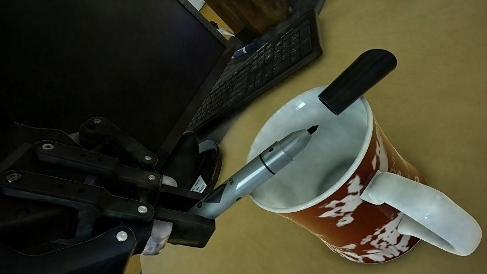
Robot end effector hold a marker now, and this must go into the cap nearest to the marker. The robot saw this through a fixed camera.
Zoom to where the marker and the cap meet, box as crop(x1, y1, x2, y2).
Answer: crop(270, 60, 380, 170)
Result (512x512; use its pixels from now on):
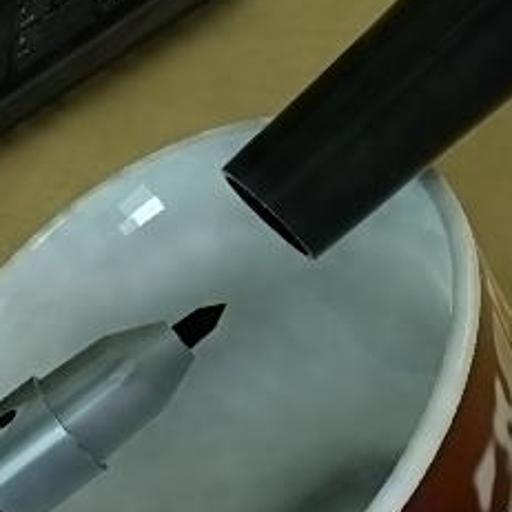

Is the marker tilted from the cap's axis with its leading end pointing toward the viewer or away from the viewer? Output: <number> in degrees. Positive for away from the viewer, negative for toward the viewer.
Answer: +1.4

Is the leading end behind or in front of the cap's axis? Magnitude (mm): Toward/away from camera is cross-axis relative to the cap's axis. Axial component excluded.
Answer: Unclear from this view: probably between 9.0 mm in front and 5.0 mm behind. I'd look again from closer, or from another side.

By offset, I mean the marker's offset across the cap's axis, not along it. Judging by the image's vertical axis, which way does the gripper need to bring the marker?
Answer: Up

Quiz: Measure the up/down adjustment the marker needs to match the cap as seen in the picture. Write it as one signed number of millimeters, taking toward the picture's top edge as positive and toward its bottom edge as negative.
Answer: +4.4 mm

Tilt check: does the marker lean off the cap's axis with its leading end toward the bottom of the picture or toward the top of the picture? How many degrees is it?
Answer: down, 5.4°

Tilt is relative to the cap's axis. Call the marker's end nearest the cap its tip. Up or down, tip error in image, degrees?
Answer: Down 5.4°
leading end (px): [227, 302]
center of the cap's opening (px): [267, 215]
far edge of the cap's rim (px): [264, 219]
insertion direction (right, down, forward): [0.69, -0.69, -0.24]
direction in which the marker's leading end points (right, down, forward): [0.75, -0.62, -0.23]
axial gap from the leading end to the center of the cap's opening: 10.6 mm
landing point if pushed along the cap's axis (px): [295, 240]
